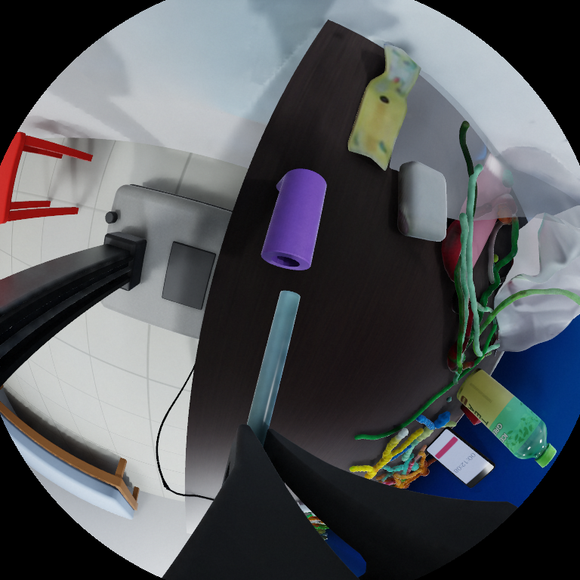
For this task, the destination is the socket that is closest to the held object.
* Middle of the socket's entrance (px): (285,261)
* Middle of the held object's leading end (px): (290,294)
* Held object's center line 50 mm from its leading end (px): (257,426)
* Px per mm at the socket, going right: 2.5
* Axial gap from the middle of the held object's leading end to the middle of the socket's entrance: 12.7 mm
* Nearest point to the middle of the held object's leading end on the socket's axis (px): (278,292)
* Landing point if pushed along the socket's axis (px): (297,262)

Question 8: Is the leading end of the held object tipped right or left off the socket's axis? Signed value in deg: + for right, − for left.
1

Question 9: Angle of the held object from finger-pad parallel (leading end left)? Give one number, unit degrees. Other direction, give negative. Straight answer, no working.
0

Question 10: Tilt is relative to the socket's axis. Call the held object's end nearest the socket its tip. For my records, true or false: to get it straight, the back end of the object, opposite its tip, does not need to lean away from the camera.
False

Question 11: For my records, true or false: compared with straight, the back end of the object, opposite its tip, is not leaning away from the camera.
True

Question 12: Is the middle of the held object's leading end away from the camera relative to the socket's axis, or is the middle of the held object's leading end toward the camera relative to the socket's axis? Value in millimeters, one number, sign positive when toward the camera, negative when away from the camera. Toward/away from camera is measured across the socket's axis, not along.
2.0
